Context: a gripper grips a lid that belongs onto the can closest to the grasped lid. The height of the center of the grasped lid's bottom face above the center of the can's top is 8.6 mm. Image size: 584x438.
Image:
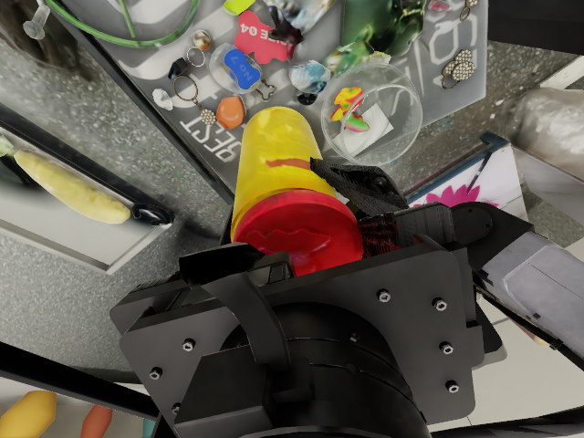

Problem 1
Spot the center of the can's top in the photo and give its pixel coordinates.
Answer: (289, 236)
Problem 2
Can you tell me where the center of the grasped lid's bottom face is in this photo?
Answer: (297, 245)
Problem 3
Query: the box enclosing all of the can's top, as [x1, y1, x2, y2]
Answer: [230, 187, 345, 272]
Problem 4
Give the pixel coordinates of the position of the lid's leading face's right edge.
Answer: (359, 236)
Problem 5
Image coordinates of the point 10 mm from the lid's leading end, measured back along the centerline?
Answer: (298, 255)
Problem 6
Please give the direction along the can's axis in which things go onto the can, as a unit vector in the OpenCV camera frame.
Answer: [-0.11, -0.65, 0.75]
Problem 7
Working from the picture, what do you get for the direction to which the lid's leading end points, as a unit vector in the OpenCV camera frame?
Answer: [-0.09, -0.57, 0.81]
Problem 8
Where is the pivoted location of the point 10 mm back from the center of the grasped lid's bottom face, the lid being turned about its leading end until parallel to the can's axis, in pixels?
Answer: (298, 256)
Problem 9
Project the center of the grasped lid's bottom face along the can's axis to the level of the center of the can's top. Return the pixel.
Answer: (295, 236)
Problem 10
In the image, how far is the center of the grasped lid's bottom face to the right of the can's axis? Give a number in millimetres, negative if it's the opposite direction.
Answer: 4.3
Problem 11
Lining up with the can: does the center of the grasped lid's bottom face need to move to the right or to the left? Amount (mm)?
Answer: 4.3 mm left
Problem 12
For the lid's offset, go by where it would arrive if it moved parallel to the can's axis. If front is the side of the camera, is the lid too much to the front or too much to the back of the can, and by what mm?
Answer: Too much to the back, 1.6 mm.
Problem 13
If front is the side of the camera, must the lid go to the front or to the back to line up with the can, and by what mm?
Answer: To the front, 1.6 mm.
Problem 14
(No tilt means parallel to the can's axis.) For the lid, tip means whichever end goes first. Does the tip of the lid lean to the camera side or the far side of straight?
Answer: It leans to the far side, by 5.6°.
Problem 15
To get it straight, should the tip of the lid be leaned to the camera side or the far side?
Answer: Lean it 5.6° to the camera side.
